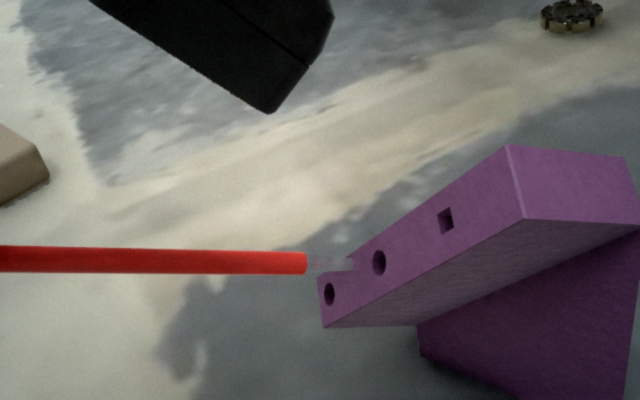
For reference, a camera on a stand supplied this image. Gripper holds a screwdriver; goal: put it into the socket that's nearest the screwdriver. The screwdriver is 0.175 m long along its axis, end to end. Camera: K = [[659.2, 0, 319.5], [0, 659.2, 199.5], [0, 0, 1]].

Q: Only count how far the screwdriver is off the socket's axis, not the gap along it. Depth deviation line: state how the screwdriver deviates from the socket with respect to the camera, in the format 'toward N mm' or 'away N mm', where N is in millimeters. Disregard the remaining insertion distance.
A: away 2 mm
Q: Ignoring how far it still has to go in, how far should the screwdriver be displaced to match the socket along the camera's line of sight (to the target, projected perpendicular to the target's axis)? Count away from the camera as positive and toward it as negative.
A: -2 mm
